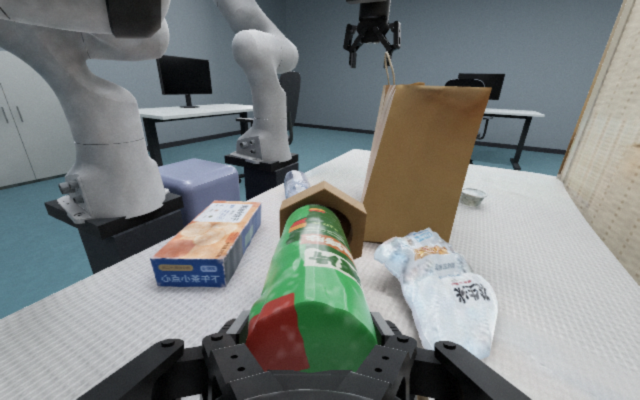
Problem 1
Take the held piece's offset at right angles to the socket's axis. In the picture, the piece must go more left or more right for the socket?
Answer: More right

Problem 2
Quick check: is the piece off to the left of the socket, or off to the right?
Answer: It's off to the left.

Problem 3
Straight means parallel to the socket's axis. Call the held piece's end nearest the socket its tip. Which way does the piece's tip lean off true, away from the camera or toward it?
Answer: Away

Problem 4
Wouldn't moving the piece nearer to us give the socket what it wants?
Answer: No

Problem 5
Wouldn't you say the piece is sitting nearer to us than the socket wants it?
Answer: Yes

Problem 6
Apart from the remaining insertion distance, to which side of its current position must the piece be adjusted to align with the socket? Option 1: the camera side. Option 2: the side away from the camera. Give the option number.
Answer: 2
